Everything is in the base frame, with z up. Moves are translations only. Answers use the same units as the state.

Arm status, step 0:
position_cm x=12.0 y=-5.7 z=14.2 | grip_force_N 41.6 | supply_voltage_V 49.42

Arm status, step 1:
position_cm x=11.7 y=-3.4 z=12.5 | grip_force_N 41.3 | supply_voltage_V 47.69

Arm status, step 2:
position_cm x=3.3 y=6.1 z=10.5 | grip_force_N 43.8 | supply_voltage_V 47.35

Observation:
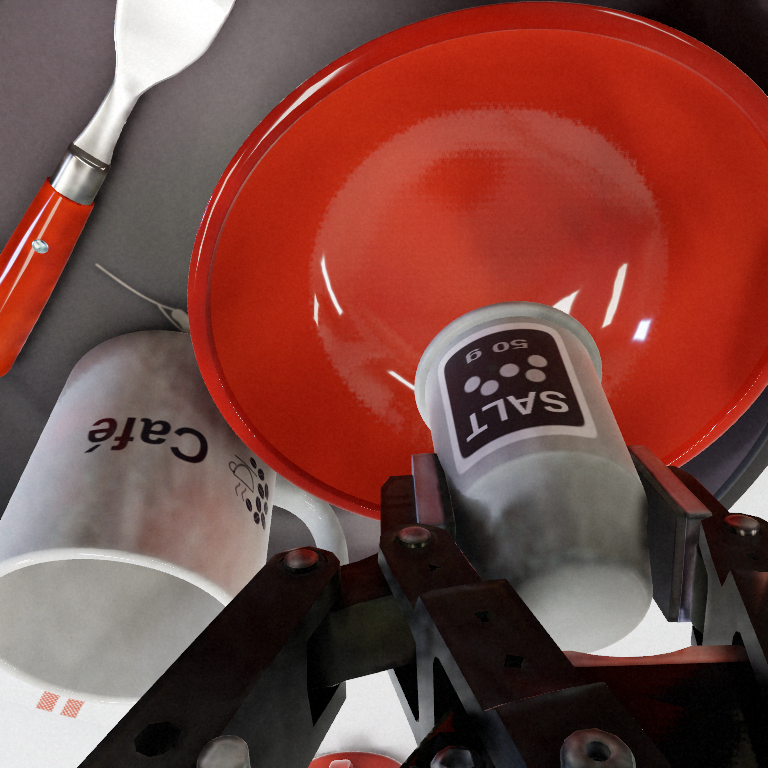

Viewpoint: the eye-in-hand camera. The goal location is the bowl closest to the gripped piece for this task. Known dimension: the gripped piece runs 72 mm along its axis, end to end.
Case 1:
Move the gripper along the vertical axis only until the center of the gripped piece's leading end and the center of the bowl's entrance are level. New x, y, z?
x=3.3 y=6.1 z=9.0
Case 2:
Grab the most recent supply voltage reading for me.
47.35 V
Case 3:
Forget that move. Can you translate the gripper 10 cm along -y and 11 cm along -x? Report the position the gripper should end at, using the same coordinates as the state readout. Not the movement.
x=-7.7 y=-3.9 z=10.5
